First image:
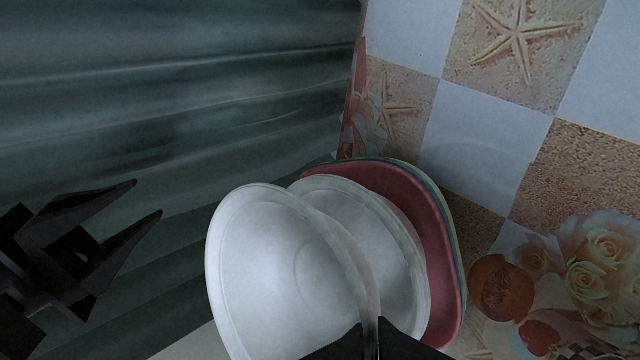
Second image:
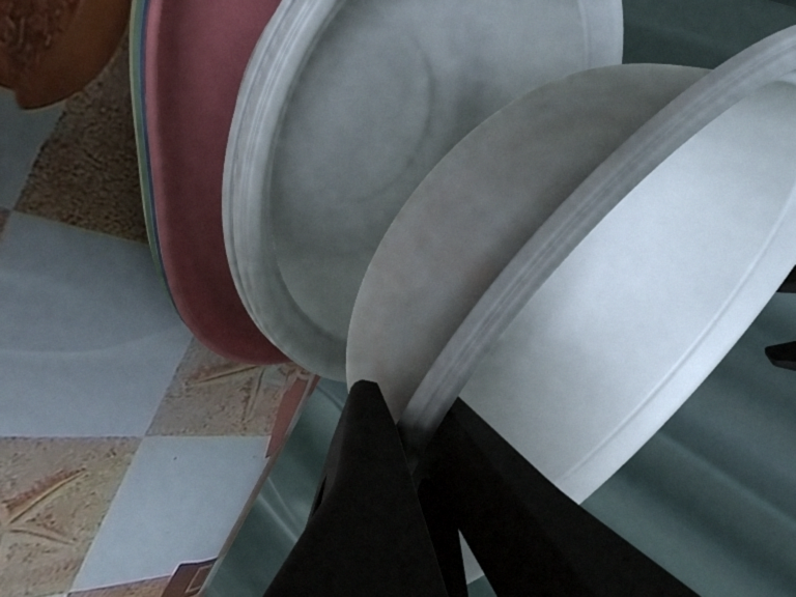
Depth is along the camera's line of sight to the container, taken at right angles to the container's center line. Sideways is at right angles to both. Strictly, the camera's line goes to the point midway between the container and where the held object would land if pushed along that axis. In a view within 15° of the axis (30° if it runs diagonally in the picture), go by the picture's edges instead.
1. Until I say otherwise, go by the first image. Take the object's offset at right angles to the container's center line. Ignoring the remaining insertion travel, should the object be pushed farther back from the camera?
Yes.
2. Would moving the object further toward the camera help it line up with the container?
No
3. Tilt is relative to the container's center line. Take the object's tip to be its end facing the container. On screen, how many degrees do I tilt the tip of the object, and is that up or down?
6.3°, up
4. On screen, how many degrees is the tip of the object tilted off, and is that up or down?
6.3°, down
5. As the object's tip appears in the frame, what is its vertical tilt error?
Tip tilted down
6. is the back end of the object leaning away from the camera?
no
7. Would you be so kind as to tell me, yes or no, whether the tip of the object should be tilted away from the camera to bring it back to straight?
No
